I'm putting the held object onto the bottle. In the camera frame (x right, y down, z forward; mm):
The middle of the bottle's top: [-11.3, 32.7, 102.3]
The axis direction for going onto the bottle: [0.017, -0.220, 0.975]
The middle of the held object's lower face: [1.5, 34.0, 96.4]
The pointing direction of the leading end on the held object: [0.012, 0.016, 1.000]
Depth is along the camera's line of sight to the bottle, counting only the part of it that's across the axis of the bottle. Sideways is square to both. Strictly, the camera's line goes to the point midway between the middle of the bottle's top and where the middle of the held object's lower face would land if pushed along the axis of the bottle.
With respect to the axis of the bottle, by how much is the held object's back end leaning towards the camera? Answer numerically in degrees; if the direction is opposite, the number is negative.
14
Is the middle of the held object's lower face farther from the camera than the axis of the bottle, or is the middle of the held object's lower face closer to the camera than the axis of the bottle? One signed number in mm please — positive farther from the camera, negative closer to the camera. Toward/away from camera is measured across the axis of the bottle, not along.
-1.6
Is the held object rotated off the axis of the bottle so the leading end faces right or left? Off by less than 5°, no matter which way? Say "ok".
ok
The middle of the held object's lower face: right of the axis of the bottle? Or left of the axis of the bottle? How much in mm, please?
right, 12.8 mm
